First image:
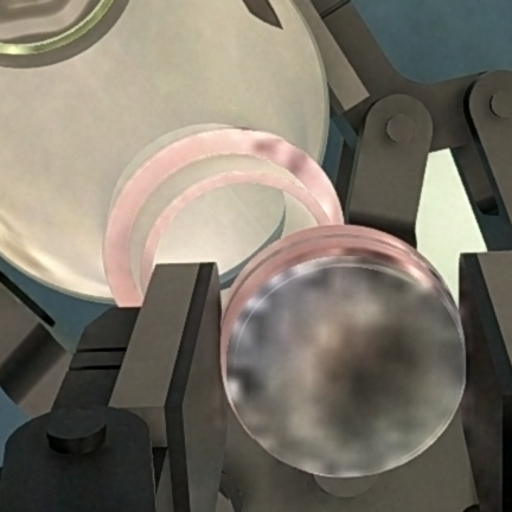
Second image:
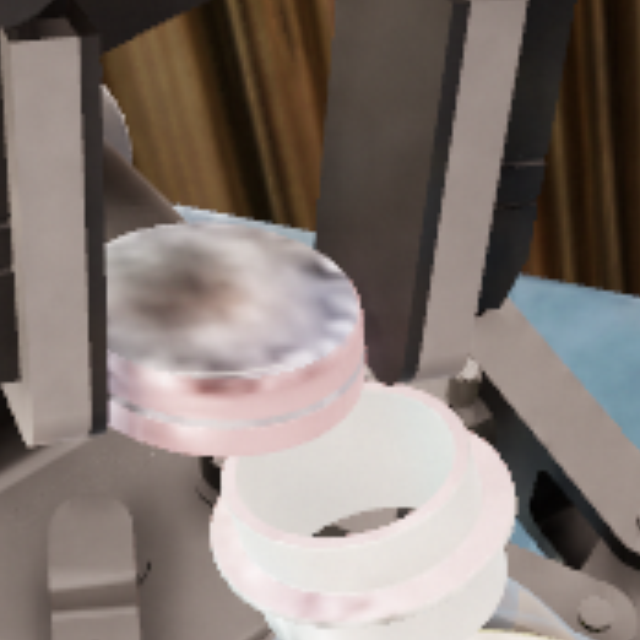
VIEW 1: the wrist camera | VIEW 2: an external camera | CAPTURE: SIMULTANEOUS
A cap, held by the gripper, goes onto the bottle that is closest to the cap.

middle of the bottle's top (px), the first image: x=241, y=267
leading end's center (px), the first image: x=339, y=339
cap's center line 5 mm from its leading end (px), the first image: x=340, y=356
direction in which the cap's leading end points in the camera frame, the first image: [0.03, -0.28, 0.96]
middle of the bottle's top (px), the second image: x=343, y=458
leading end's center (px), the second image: x=215, y=366
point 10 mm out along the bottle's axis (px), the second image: x=325, y=379
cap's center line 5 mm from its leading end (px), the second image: x=218, y=322
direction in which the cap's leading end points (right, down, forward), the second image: [-0.06, 0.78, 0.62]
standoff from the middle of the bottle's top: 12.1 mm
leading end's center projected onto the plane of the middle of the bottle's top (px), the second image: x=242, y=460
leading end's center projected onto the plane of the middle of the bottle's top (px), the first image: x=313, y=299
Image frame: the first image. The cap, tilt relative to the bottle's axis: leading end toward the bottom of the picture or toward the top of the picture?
down
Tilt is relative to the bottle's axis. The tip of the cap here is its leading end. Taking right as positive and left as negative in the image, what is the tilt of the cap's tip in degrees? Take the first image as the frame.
16°
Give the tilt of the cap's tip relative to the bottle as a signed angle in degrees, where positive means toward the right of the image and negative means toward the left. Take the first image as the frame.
+16°
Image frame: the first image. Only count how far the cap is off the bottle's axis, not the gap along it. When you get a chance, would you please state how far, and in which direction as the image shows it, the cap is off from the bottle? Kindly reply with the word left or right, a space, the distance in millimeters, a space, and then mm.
right 9.1 mm
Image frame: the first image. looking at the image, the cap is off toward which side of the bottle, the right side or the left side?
the right side
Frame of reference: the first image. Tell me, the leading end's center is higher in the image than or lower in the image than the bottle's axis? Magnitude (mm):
lower, 5.2 mm
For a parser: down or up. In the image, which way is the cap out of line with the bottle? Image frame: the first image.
down
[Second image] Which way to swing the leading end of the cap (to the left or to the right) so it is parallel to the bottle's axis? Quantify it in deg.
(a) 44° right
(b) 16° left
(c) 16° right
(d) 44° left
c
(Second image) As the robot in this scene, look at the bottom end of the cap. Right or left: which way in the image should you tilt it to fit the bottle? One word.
right
